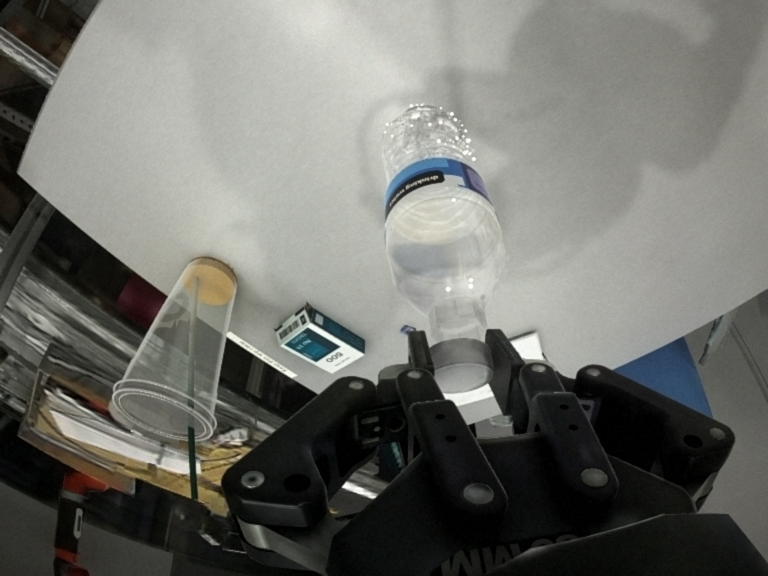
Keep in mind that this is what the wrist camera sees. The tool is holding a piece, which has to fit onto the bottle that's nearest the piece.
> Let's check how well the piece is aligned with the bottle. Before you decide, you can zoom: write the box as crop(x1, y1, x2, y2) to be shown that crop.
crop(390, 280, 500, 390)
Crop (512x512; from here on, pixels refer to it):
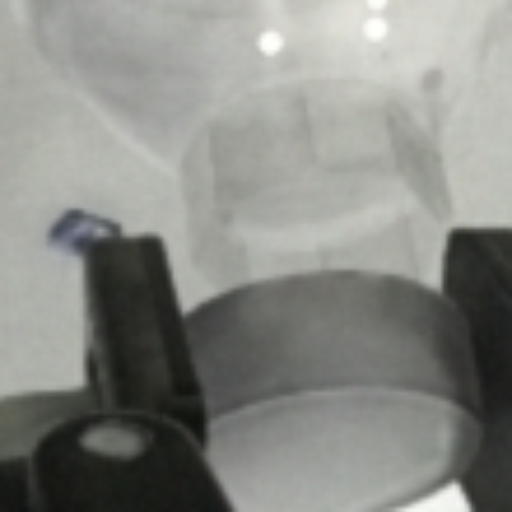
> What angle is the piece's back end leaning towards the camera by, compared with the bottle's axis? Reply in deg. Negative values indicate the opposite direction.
-6
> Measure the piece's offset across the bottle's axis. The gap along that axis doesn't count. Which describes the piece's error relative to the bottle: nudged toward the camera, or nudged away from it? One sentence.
It's nudged away from the camera.
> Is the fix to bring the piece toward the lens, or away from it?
Toward the lens, 6 mm.
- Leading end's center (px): [308, 349]
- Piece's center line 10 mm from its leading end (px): [320, 447]
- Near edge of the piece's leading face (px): [295, 267]
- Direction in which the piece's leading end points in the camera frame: [-0.01, -0.78, 0.62]
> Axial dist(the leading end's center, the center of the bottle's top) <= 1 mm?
No
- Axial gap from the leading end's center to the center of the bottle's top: 0.7 cm
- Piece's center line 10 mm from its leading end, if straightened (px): [321, 441]
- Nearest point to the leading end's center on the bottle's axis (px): [332, 304]
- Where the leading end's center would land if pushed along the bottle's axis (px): [299, 287]
